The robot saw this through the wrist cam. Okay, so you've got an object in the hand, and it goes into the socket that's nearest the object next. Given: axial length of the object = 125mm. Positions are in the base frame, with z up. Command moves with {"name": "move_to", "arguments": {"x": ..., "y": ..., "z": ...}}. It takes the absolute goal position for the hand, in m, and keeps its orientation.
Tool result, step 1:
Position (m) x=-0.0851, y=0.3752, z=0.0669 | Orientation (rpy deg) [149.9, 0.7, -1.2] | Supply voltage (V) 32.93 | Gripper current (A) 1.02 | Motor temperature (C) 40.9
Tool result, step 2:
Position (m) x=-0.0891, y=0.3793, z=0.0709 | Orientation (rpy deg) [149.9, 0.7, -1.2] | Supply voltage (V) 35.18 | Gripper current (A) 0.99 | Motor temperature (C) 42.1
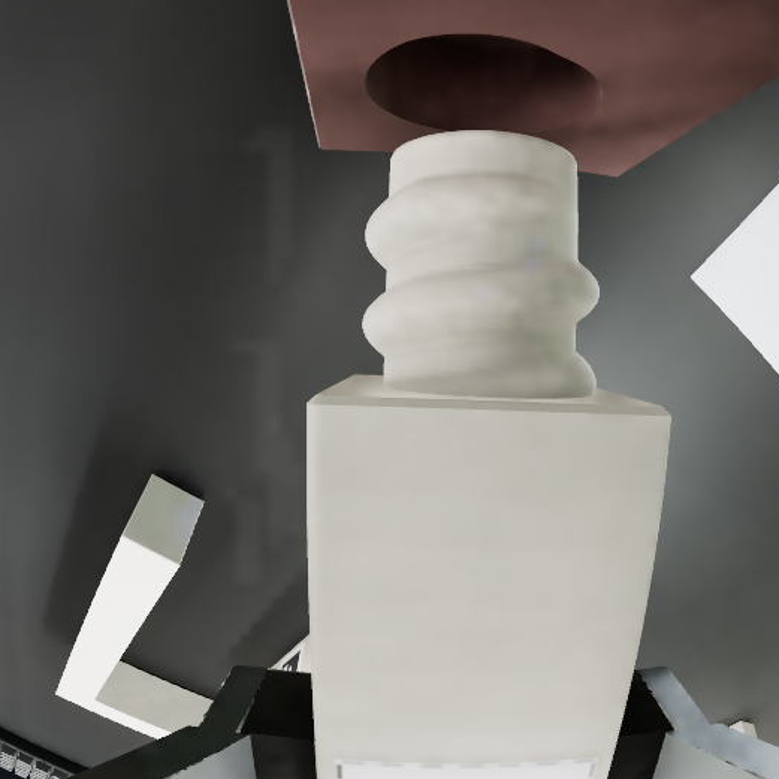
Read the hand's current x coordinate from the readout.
-0.0891
